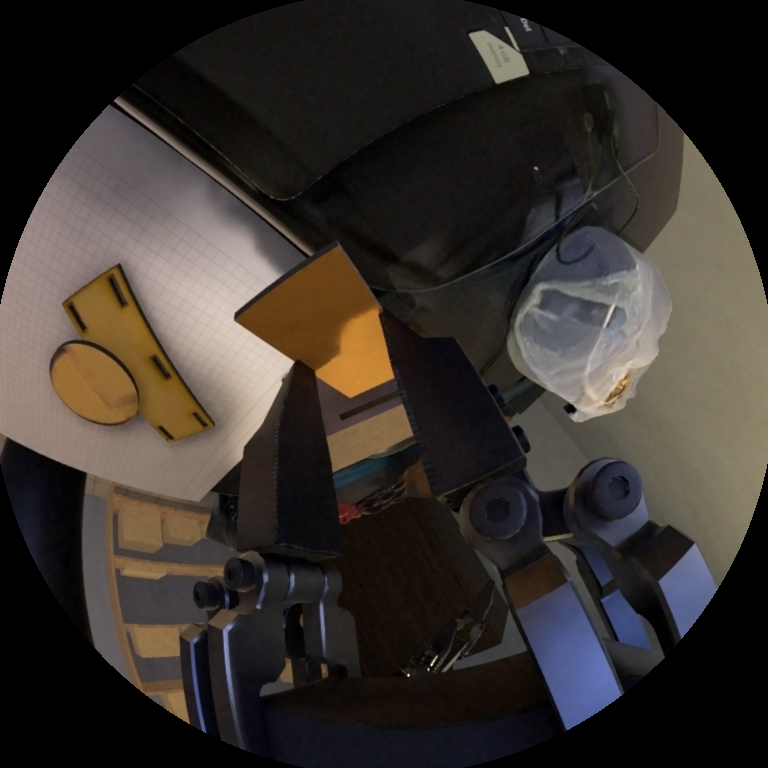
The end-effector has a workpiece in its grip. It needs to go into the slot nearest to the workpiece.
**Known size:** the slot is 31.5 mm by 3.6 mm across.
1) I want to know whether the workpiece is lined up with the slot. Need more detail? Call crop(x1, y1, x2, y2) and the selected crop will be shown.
crop(260, 190, 600, 530)
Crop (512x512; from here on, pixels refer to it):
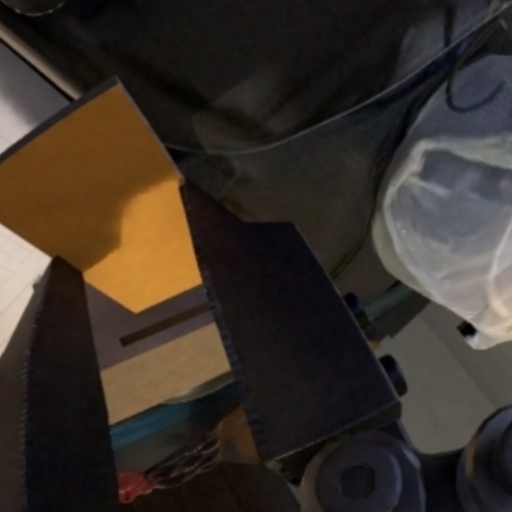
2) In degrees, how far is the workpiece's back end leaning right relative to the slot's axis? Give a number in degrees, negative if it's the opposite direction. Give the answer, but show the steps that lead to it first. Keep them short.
Leading end at (185, 286)
50 mm back along its center line: (73, 175)
If it were straight, that would be at (179, 110)
The difference has a component of 106.2 px left
At about 5.56 px/mm, that's 106.2 / 5.56 = 19.1 mm
Its back end leans asin(19.1 / 50) = 22° that way, so its leading end points right
So: -22
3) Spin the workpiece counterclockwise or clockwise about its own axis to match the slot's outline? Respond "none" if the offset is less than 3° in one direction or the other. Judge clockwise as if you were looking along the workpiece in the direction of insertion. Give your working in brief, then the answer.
Across its leading end, its midline runs from (136, 310) to (236, 262)
Matched to the slot, that would run from (141, 320) to (230, 252)
So it's rolled about 13° clockwise
So: counterclockwise
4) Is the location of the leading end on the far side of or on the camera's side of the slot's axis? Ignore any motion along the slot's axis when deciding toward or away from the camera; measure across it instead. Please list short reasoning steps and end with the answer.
Leading end at (185, 286), slot at (167, 323)
Gap along the axis ≈ 18.5 mm
Pushed straight in, it lands at (186, 327)
Its miss has a component of 5.2 px towards the camera
Scale that way ≈ 2.65 px/mm
Offset = 5.2 / 2.65 = 2.0 mm
So: camera's side
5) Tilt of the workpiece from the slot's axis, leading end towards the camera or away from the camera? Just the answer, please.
away
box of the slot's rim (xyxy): [118, 300, 215, 347]
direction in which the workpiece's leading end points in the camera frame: [0.38, 0.37, 0.85]
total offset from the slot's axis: 5.9 mm
